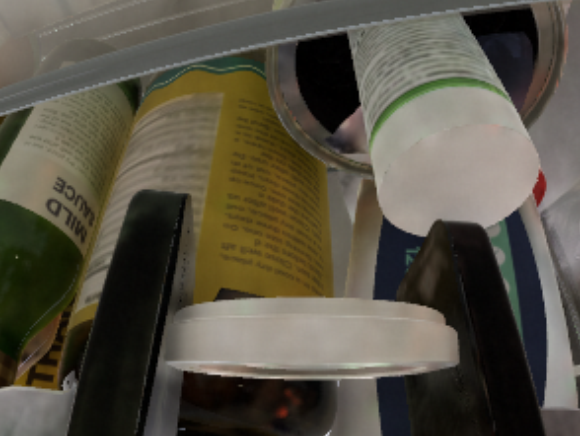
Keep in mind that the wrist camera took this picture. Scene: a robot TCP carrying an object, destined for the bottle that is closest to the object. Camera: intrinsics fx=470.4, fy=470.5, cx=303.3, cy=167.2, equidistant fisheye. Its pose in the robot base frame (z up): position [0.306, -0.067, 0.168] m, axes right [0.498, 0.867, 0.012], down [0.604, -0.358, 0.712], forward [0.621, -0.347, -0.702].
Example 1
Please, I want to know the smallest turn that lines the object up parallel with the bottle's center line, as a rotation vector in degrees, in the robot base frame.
[-9, -13, 0]

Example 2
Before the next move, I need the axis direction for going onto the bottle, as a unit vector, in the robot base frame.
[0.00, 0.00, -1.00]

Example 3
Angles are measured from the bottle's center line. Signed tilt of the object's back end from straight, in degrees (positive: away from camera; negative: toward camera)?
+15°

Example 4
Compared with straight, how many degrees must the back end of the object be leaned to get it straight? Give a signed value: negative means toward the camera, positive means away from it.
-15°

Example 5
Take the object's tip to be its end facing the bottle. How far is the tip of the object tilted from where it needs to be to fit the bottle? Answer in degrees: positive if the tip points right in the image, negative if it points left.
+5°

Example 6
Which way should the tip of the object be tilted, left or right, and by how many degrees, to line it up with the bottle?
Left, 5 degrees

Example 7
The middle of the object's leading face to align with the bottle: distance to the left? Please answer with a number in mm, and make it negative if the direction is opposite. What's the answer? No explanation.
-24

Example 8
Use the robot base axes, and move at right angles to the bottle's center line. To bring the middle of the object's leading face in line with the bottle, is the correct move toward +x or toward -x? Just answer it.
+x

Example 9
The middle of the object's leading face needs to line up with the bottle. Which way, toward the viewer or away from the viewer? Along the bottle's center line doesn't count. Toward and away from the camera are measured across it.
away

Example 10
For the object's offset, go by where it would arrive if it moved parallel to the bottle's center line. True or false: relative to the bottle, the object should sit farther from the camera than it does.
True
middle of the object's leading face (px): (309, 325)
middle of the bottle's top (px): (461, 188)
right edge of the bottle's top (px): (540, 172)
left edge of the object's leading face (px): (188, 325)
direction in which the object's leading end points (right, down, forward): [0.01, -0.88, 0.48]
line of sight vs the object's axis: 81 deg
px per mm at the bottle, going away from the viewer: 3.8
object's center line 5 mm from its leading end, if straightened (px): (310, 364)
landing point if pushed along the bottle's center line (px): (305, 162)
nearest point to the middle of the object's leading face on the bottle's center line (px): (501, 334)
